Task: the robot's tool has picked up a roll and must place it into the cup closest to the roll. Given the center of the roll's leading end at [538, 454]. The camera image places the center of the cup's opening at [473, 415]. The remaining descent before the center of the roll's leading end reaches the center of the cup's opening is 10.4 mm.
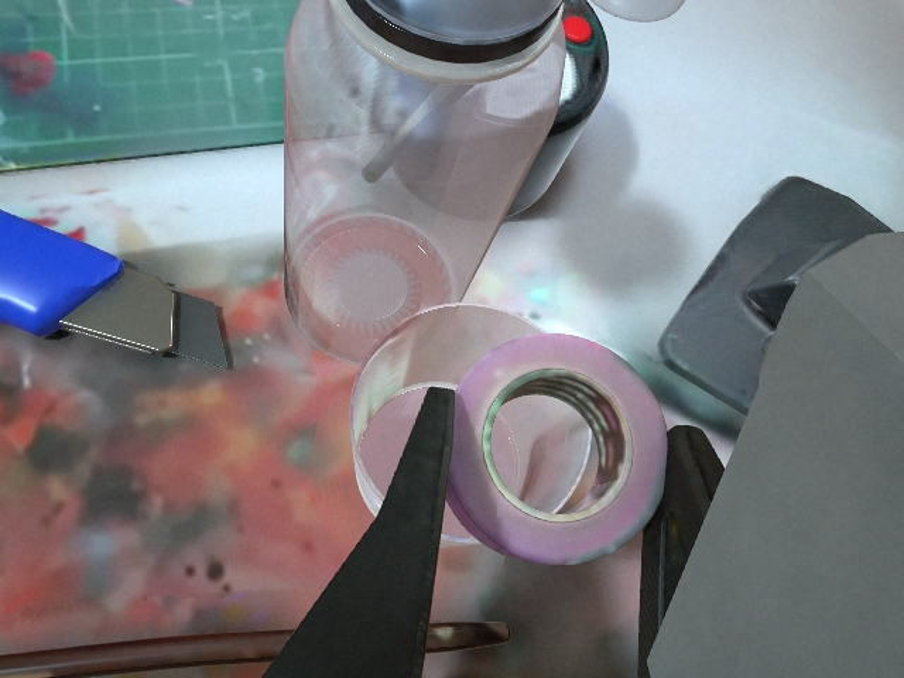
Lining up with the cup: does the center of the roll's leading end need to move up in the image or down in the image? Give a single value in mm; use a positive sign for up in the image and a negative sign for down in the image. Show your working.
Bottom at [538, 454], cup at [473, 415]
Gap along the axis ≈ 10.4 mm
Pushed straight in, it lands at [525, 464]
Its miss has a component of 46.6 px down in the image
Scale that way ≈ 4.47 px/mm
Offset = 46.6 / 4.47 = 10.4 mm
=> 10.4
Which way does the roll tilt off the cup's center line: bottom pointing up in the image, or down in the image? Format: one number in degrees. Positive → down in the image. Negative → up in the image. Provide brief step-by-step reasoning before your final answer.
Bottom at [538, 454]
10 mm back along its center line: [549, 448]
If it were straight, that would be at [552, 444]
The difference has a component of 4.3 px down in the image
At about 5.13 px/mm, that's 4.3 / 5.13 = 0.8 mm
Its top leans asin(0.8 / 10) = 5° that way, so its bottom points up in the image
=> -5
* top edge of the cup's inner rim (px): [472, 305]
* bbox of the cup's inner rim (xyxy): [352, 305, 588, 538]
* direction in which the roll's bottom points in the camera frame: [-0.10, 0.27, 0.96]
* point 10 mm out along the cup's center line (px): [483, 403]
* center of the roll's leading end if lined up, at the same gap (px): [483, 403]
